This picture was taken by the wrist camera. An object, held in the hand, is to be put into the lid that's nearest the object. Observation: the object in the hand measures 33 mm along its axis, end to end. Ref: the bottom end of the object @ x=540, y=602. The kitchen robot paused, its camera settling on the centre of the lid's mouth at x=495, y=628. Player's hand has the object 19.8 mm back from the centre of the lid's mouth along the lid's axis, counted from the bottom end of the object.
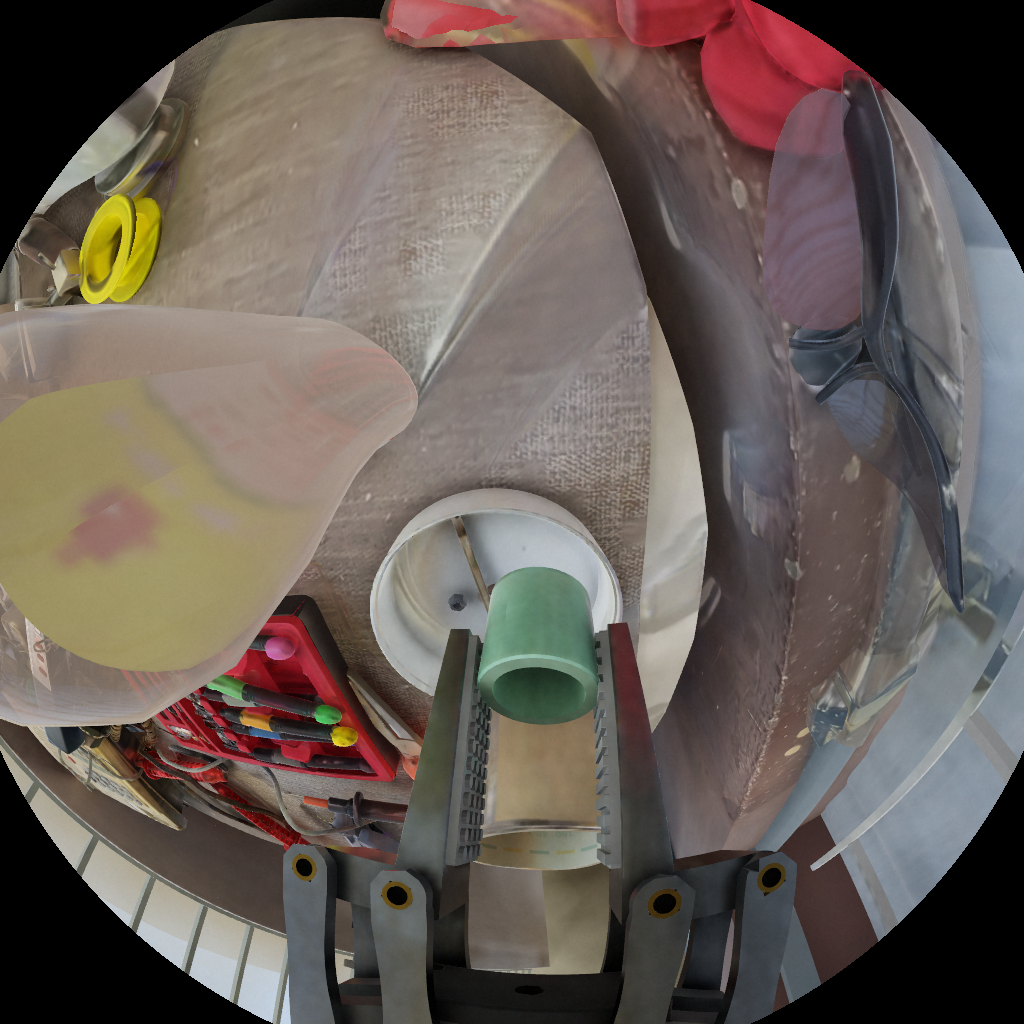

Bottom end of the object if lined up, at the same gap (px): x=495, y=666
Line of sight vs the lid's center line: 40 deg
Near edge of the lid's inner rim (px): x=484, y=511
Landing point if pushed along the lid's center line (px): x=534, y=567
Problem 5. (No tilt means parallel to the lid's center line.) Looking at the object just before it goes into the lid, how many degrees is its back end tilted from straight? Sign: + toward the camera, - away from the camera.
-6°
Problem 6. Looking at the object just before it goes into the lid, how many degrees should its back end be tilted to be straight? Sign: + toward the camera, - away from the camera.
+6°
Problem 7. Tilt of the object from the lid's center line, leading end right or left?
Right
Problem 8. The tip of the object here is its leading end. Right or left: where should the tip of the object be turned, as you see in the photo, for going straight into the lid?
left
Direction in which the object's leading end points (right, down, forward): [0.07, -0.48, 0.87]
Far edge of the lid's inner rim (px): x=504, y=706
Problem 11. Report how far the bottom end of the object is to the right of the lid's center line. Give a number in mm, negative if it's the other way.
15
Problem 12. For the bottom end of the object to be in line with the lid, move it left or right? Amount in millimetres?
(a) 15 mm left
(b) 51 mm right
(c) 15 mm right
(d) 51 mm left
a
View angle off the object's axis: 42 deg
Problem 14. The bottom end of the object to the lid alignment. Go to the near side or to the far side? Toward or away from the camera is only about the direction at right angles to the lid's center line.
Far side
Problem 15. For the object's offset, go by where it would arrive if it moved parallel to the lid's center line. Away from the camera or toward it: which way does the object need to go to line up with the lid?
away
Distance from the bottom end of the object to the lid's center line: 29 mm
